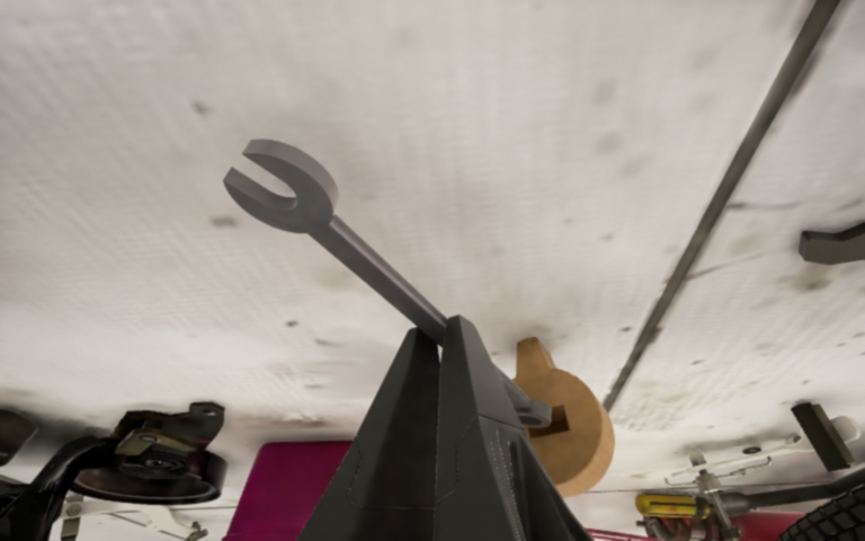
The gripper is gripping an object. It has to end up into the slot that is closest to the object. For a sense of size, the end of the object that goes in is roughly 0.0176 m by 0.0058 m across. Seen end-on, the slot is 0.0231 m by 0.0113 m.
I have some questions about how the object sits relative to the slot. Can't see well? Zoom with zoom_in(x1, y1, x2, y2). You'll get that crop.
zoom_in(480, 380, 600, 500)
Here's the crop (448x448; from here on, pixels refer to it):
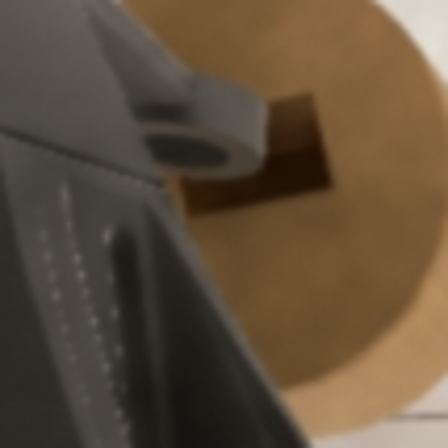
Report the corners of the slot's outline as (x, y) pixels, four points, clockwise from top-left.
(129, 134), (312, 91), (333, 188), (142, 228)
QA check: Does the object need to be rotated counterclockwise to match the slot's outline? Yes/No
Yes
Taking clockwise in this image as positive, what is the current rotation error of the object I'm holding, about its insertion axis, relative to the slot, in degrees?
+13°
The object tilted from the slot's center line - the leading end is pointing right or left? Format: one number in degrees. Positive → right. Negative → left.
+2
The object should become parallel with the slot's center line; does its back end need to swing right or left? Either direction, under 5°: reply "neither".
neither
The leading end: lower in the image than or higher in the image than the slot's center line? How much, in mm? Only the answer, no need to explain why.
2.2 mm lower
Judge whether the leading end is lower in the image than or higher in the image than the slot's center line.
Lower
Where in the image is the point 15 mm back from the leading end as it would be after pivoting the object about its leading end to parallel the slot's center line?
(162, 109)
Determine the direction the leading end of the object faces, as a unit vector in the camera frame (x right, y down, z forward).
[0.54, 0.56, 0.62]
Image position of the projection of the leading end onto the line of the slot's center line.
(200, 136)
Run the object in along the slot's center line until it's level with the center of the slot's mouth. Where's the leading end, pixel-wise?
(240, 177)
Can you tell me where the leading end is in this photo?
(213, 153)
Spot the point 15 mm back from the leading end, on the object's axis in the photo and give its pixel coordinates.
(158, 104)
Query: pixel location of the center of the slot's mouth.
(227, 160)
